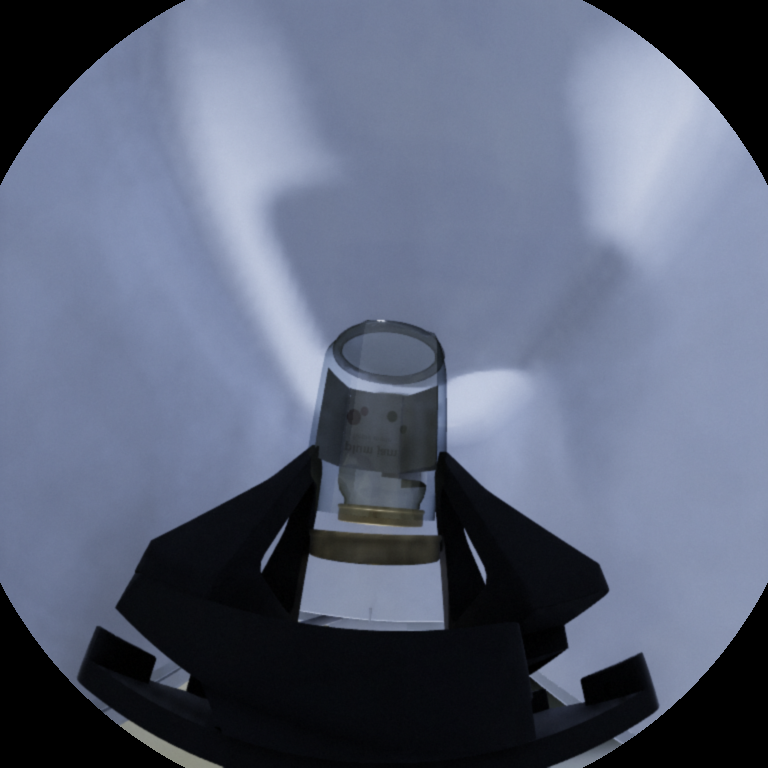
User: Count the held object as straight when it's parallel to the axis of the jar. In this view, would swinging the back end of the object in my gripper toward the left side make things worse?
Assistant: No
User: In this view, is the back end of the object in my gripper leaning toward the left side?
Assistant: No
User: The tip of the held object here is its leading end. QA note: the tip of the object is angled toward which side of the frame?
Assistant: Left
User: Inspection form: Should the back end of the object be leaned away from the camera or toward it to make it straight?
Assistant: The back end should be leaned 4° away from the camera.
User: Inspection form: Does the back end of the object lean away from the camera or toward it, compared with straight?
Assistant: The back end leans 4° toward the camera.
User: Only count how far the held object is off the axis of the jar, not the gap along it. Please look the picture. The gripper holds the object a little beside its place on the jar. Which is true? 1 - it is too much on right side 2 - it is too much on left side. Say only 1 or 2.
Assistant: 1
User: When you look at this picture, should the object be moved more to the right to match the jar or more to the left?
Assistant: left
